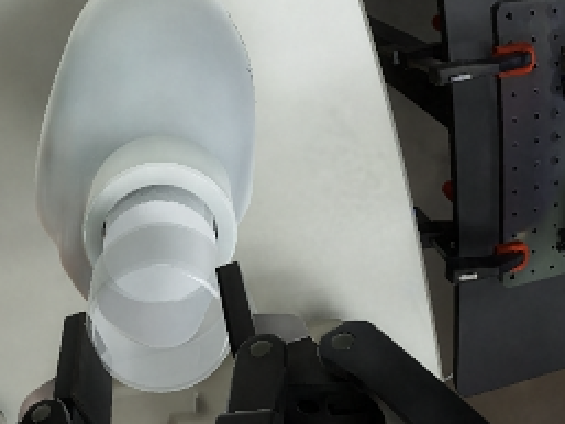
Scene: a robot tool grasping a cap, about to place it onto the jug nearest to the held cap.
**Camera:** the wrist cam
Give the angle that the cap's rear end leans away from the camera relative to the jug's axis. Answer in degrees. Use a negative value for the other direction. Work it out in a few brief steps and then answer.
Leading end at [161, 288]
20 mm back along its center line: [161, 321]
If it were straight, that would be at [163, 324]
The difference has a component of 3.4 px towards the camera
At about 2.83 px/mm, that's 3.4 / 2.83 = 1.2 mm
Its rear end leans asin(1.2 / 20) = 3° that way, so its leading end points away from the camera
=> -3
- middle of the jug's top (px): [159, 253]
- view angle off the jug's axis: 28°
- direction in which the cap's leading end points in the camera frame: [-0.01, -0.46, 0.89]
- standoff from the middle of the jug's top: 23.7 mm
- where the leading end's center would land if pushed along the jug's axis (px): [160, 253]
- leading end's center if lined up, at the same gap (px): [161, 289]
